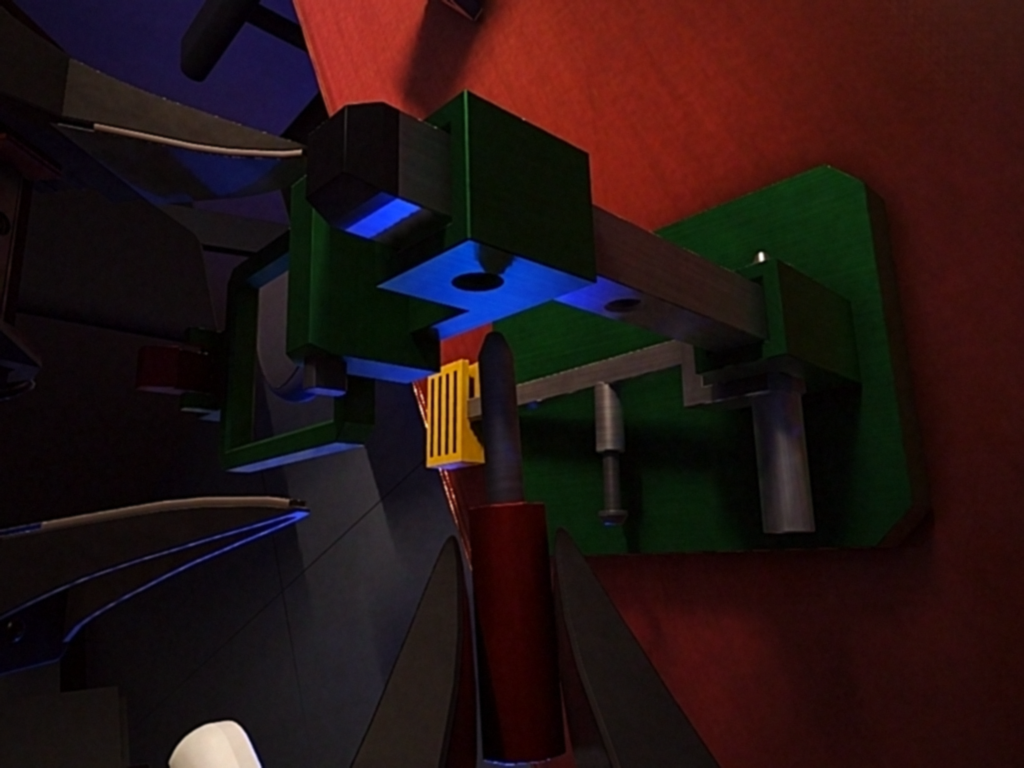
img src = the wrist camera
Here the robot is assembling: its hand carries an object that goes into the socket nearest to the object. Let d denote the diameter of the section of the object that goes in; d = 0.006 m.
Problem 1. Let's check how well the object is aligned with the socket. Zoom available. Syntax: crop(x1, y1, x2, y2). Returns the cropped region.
crop(290, 180, 650, 540)
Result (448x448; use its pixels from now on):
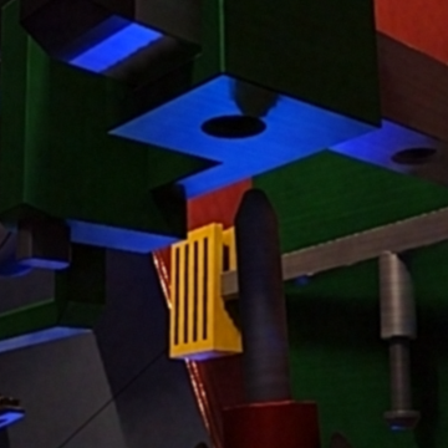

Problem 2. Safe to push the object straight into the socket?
No. Move the object 0.0024 m to the left and 0.0060 m toward the viewer. Then guide it straight in.
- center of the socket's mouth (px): (233, 125)
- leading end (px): (253, 190)
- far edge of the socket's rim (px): (234, 135)
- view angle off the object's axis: 72°
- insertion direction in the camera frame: [-0.04, -0.97, 0.22]
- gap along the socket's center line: 0.0071 m
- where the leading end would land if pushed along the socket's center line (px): (252, 141)
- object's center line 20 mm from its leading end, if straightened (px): (259, 337)
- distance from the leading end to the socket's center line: 0.0065 m
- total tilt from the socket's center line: 2°
